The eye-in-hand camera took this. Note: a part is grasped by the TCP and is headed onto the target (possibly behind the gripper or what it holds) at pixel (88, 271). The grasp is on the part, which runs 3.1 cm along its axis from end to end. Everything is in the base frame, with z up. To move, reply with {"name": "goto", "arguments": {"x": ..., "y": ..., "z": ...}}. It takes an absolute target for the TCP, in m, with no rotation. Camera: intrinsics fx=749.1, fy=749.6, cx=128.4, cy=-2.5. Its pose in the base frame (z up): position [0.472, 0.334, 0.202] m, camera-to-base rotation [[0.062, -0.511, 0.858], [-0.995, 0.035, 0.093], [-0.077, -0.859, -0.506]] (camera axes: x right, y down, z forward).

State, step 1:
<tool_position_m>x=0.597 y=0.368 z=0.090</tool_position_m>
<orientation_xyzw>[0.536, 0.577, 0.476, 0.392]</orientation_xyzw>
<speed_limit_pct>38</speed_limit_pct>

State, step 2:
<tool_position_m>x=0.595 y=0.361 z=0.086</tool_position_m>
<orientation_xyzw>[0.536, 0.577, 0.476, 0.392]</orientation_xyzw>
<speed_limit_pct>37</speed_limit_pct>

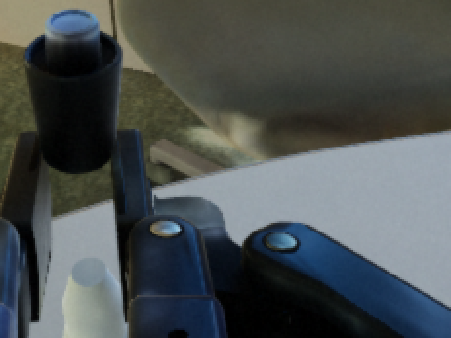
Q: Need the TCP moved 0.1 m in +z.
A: {"name": "goto", "arguments": {"x": 0.595, "y": 0.361, "z": 0.186}}

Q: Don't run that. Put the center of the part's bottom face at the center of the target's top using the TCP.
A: {"name": "goto", "arguments": {"x": 0.591, "y": 0.362, "z": 0.053}}

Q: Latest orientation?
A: [0.536, 0.577, 0.476, 0.392]
